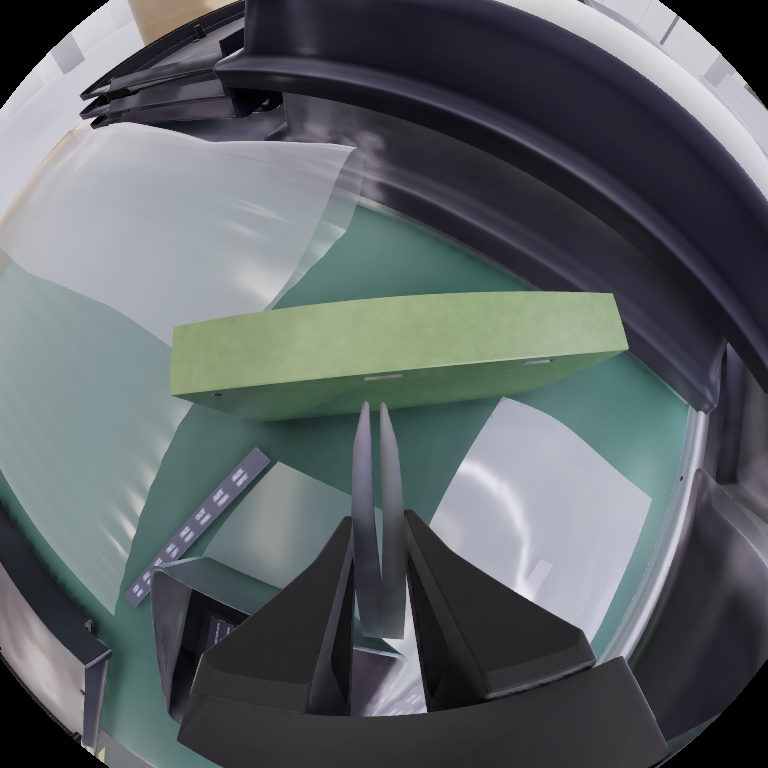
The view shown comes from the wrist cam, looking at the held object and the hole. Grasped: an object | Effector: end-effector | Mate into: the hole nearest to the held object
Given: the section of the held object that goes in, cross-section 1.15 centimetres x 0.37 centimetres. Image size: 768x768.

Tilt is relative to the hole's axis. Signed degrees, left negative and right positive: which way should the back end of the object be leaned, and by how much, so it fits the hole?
+5°

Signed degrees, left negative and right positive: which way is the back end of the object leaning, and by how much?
-5°

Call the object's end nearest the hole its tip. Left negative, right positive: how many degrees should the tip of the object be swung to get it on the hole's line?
-5°

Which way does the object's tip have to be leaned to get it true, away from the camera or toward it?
Away

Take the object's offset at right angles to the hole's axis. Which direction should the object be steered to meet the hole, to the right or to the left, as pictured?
It should be steered to the right.
